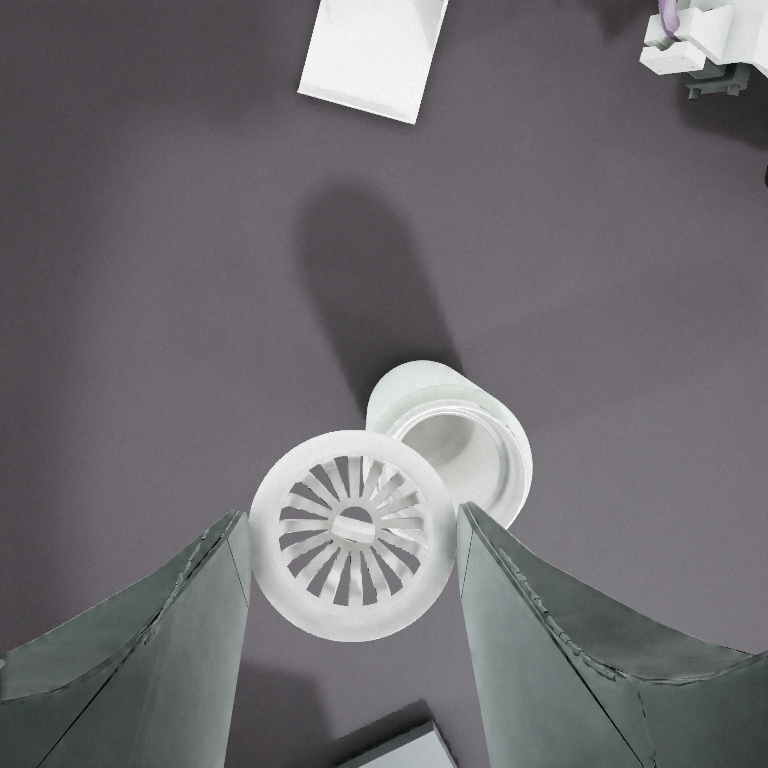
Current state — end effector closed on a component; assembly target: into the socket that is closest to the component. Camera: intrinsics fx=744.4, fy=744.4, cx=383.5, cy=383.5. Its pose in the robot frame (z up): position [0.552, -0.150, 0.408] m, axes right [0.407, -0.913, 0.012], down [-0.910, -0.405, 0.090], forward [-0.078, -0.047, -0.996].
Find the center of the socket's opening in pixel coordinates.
[452, 479]
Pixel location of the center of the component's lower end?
[355, 523]
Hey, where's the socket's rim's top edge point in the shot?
[453, 407]
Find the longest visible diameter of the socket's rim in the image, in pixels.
144 px
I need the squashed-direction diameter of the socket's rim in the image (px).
140 px
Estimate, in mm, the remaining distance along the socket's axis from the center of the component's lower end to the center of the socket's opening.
Unclear when looking along the axis: roughly 68 to 95 mm. A side view would help.
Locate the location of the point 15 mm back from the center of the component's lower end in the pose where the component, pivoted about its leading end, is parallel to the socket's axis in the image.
[353, 544]
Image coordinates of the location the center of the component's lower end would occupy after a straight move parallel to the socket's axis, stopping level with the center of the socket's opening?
[361, 456]
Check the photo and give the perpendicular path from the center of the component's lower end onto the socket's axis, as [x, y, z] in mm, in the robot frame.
[5.2, -30.9, 0.0]
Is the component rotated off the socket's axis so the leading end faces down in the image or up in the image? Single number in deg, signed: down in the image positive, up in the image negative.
7.7
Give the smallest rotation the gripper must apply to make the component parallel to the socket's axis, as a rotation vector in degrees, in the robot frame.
[3, -7, 0]
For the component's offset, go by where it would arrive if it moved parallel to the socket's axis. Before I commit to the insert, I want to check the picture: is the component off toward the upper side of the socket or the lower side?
It's off toward the upper side in the picture.
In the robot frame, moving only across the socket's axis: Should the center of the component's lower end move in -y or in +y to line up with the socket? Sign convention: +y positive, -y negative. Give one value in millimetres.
-30.9
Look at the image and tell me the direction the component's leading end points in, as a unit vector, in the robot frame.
[-0.12, -0.06, -0.99]
